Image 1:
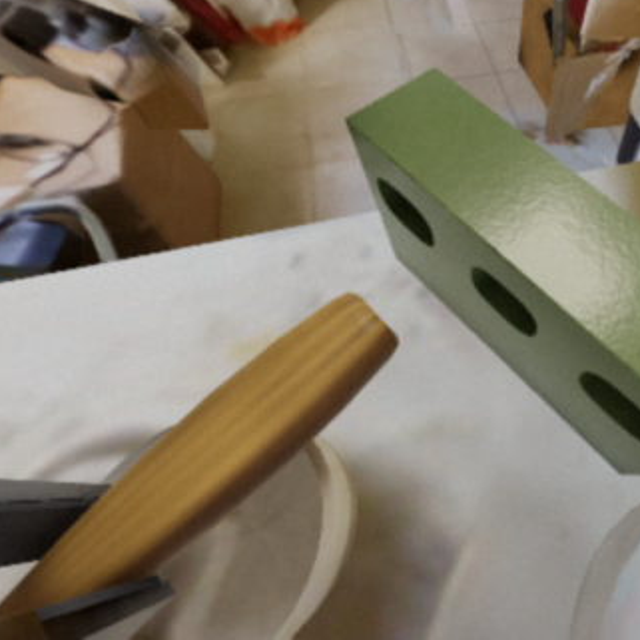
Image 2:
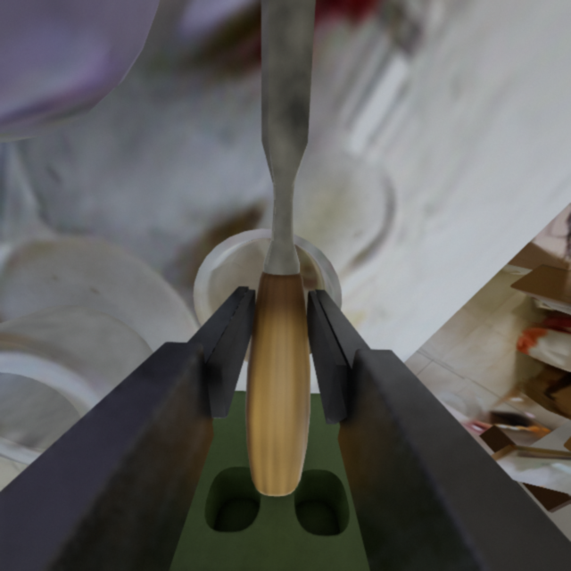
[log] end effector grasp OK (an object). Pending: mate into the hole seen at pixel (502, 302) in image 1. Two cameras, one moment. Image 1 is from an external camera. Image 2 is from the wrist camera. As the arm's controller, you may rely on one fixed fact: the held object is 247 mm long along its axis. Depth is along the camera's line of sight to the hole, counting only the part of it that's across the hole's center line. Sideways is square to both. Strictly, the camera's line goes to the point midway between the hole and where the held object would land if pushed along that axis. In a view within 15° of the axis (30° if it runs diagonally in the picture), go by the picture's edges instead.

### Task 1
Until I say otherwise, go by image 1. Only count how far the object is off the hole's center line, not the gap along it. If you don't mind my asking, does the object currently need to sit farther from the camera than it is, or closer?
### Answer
closer
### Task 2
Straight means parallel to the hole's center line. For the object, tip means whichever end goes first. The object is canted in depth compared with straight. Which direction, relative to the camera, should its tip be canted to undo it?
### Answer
Away from the camera
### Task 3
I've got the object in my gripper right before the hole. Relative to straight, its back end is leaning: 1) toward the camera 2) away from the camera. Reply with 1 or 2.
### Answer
2
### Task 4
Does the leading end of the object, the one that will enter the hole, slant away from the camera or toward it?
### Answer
toward
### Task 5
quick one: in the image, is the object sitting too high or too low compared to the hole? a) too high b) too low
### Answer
a
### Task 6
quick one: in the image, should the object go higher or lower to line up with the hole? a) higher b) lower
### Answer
b
